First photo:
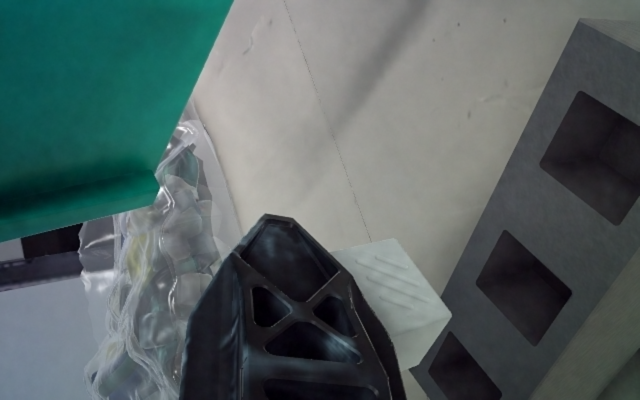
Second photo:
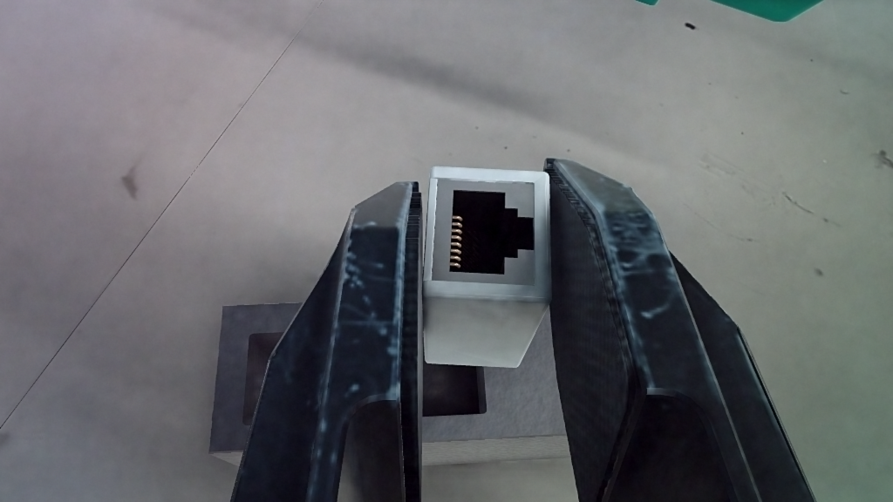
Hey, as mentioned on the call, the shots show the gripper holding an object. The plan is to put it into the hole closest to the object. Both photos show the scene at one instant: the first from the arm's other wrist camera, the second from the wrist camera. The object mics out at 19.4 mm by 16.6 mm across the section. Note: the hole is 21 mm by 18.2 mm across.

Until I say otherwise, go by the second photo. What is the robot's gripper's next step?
Roll the object 6° anticlockwise, as seen from its back end. Shift the object 4.8 mm to the left and 1.5 mm toward the bottom of the picture. Then slide it straight in.
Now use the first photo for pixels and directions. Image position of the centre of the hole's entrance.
(519, 287)
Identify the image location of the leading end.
(407, 300)
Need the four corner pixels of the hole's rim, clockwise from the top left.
(504, 228), (573, 292), (534, 348), (474, 283)
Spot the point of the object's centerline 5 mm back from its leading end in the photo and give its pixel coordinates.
(387, 306)
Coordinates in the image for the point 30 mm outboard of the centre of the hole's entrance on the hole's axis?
(418, 317)
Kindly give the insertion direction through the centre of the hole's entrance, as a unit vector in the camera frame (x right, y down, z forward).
[0.85, -0.13, 0.51]
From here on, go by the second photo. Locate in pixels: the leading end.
(473, 314)
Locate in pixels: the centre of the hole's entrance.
(443, 369)
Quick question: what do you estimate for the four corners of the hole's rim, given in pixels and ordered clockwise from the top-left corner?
(402, 326), (480, 323), (487, 413), (405, 417)
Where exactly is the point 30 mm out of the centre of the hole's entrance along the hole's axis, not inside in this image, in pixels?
(446, 328)
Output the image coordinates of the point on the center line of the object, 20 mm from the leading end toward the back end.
(480, 272)
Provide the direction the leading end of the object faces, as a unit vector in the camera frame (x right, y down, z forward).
[-0.02, 0.41, 0.91]
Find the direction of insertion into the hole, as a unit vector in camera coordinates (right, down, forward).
[-0.02, 0.42, 0.91]
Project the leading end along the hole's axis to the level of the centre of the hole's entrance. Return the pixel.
(464, 362)
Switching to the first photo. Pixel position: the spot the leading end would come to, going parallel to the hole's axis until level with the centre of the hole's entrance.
(524, 268)
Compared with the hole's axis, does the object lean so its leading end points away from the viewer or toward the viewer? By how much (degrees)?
0°
